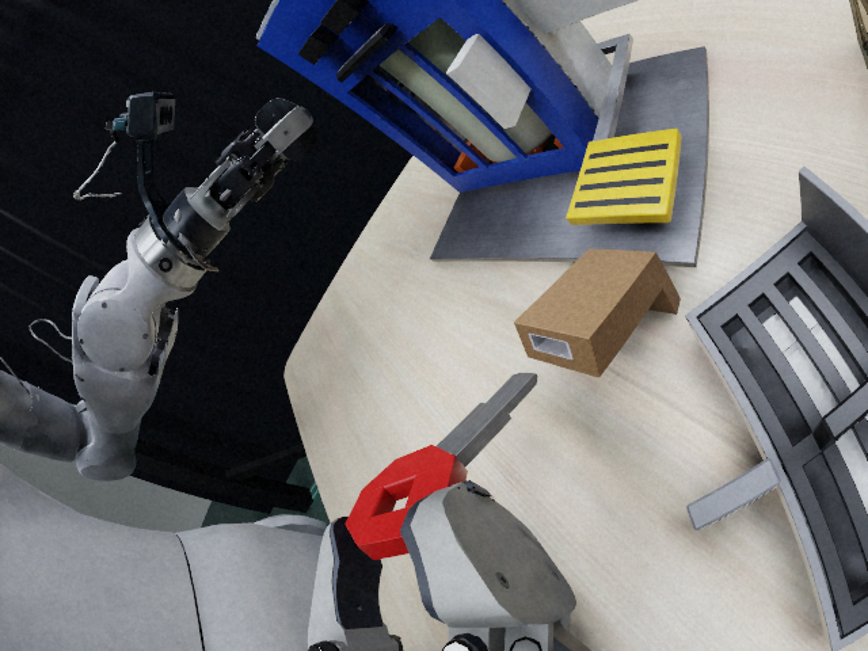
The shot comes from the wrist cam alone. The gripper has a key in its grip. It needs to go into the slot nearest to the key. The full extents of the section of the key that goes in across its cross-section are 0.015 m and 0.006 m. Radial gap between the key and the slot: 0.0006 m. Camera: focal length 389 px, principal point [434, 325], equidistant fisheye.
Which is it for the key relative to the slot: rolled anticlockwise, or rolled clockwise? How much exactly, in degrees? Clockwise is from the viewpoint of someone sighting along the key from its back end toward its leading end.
anticlockwise, 16°

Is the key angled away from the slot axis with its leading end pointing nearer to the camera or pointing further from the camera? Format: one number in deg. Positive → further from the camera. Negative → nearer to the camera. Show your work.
If it were straight, the key would be seen about 63° from end-on
It's seen about 63° from end-on
Its back end leans 63 - 63 = 0°
So: 0

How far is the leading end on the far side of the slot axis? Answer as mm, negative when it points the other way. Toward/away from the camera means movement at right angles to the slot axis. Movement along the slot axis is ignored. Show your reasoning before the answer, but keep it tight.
Leading end at [529, 374], slot at [550, 346]
Gap along the axis ≈ 6.1 mm
Pushed straight in, it lands at [538, 363]
Its miss has a component of 20.5 px further from the camera
Scale that way ≈ 1.39 px/mm
Offset = 20.5 / 1.39 = 14.7 mm
So: 14.7
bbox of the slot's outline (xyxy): [530, 334, 570, 358]
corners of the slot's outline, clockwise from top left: [530, 334], [565, 342], [570, 358], [536, 349]
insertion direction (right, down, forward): [0.71, -0.59, 0.37]
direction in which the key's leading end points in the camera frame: [0.71, -0.60, 0.37]
